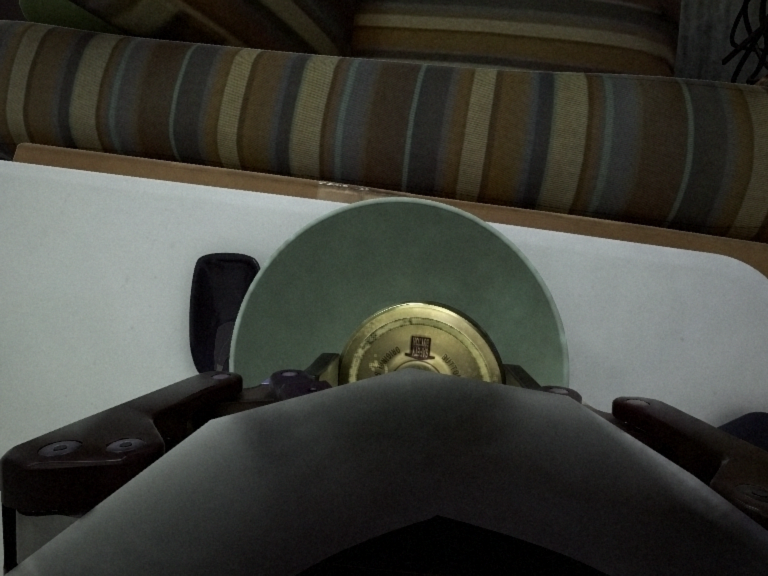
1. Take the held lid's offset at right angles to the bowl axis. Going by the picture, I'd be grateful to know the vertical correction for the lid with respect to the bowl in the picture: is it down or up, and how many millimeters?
Up, 8 mm
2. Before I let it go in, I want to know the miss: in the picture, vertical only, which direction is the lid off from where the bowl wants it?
Down
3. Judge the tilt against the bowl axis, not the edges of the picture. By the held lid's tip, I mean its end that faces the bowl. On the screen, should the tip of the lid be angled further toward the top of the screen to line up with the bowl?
No
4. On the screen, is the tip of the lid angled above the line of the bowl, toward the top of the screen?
Yes
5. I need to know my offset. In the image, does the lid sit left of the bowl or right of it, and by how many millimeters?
Right of it, 13 mm
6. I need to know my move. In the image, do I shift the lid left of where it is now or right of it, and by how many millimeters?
Left of it, 13 mm
